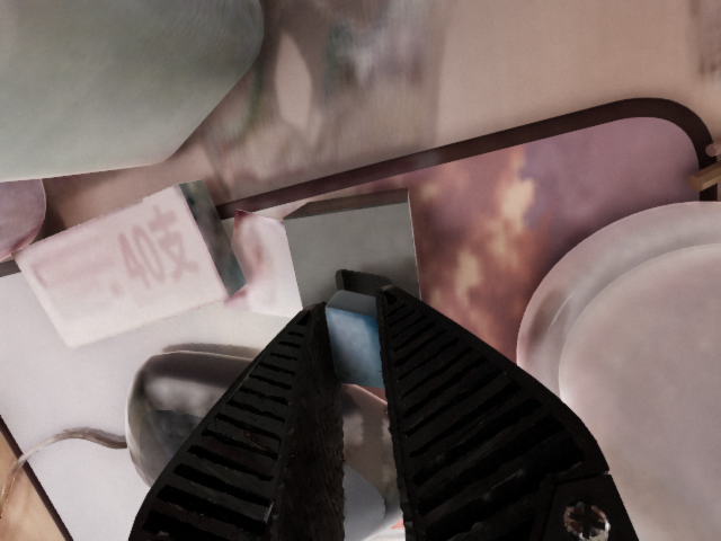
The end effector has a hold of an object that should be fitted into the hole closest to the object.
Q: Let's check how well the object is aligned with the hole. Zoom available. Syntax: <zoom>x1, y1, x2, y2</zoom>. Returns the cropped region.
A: <zoom>280, 240, 440, 400</zoom>
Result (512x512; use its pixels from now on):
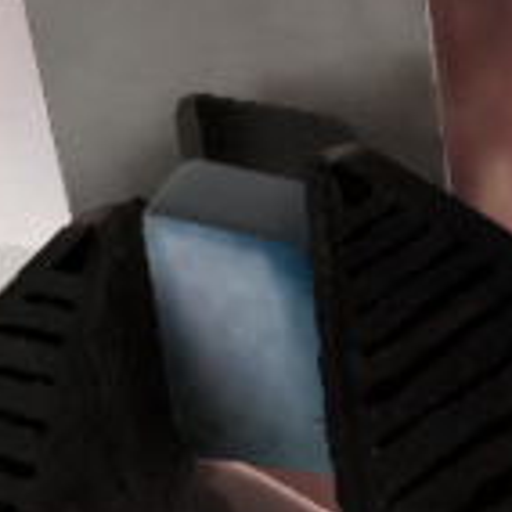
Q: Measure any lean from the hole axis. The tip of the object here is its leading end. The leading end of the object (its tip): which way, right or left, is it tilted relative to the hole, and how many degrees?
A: Right, 3.3°
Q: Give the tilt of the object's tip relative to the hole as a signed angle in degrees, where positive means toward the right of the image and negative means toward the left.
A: +3.3°
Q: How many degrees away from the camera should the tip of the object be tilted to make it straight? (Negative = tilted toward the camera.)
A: -5.8°
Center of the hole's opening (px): (286, 218)
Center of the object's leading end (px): (275, 272)
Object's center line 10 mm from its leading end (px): (257, 318)
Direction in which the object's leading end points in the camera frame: [0.15, -0.20, 0.97]
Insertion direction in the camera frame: [0.11, -0.31, 0.94]
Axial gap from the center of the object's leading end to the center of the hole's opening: 10.9 mm
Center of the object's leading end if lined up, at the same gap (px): (275, 272)
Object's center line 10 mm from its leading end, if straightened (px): (262, 332)
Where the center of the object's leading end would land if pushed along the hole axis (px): (286, 218)
